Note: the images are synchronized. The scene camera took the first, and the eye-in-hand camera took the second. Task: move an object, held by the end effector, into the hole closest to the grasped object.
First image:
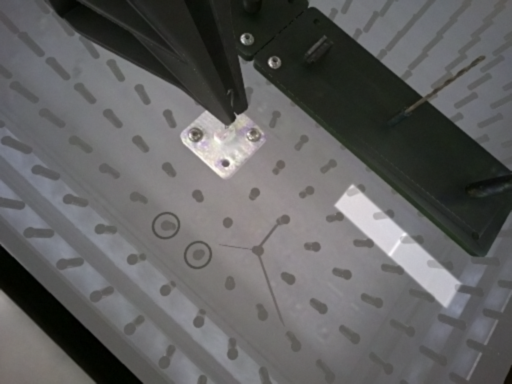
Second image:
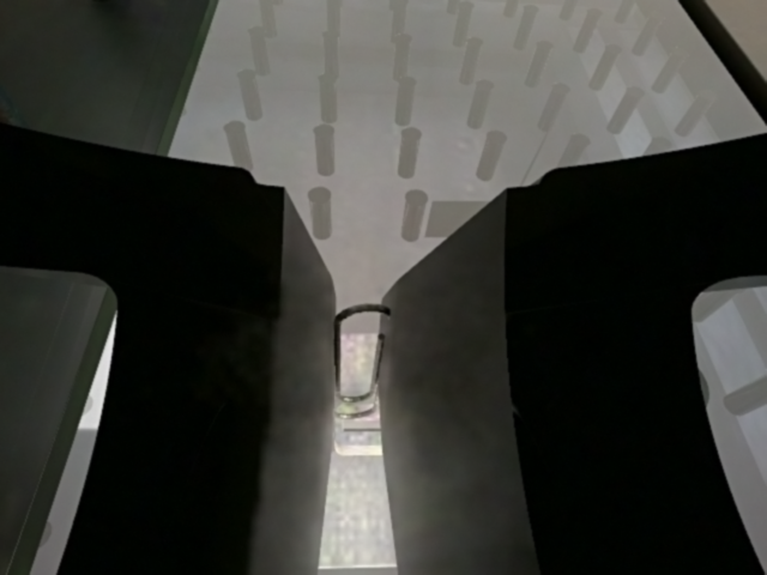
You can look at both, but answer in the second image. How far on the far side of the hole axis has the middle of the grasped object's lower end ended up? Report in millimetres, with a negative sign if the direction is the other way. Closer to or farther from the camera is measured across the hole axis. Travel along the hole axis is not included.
0.3
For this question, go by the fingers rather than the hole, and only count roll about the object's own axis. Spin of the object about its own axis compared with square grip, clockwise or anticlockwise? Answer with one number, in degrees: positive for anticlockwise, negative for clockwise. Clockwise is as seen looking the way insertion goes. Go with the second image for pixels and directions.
6
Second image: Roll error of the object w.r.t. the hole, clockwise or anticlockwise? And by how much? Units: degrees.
6° anticlockwise
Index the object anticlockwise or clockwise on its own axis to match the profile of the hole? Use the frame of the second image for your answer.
Clockwise
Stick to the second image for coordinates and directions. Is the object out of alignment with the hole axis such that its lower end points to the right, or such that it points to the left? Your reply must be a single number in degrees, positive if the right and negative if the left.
-1
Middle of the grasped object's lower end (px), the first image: (228, 126)
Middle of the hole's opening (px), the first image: (224, 130)
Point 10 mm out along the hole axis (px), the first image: (224, 122)
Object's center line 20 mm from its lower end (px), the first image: (229, 108)
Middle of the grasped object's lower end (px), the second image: (353, 417)
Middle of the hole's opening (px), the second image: (372, 424)
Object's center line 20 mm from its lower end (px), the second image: (357, 366)
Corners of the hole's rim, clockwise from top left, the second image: (343, 417), (402, 417), (403, 430), (342, 431)
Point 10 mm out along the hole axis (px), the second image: (375, 403)
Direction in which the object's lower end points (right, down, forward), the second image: [-0.08, 0.55, 0.83]
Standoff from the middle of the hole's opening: 1.9 mm
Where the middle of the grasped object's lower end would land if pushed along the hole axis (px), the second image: (353, 420)
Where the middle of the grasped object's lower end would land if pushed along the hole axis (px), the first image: (228, 128)
